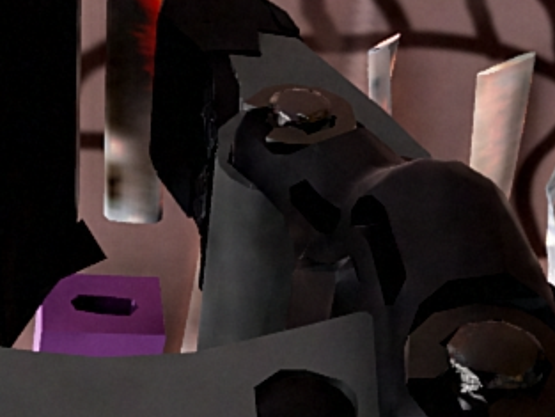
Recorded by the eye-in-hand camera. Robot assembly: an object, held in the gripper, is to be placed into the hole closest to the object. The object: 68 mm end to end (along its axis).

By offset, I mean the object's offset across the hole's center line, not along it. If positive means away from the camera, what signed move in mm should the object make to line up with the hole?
-10 mm
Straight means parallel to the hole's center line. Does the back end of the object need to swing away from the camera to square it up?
No
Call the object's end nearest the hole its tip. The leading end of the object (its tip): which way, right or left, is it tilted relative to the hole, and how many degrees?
Right, 6°
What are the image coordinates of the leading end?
[133, 219]
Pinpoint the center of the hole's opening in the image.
[104, 305]
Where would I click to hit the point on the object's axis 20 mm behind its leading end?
[138, 108]
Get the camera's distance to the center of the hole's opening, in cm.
14.9 cm
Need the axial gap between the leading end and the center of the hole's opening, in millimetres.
9 mm
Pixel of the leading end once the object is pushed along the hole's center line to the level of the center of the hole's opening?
[126, 256]
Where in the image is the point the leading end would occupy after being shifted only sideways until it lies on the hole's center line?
[111, 268]
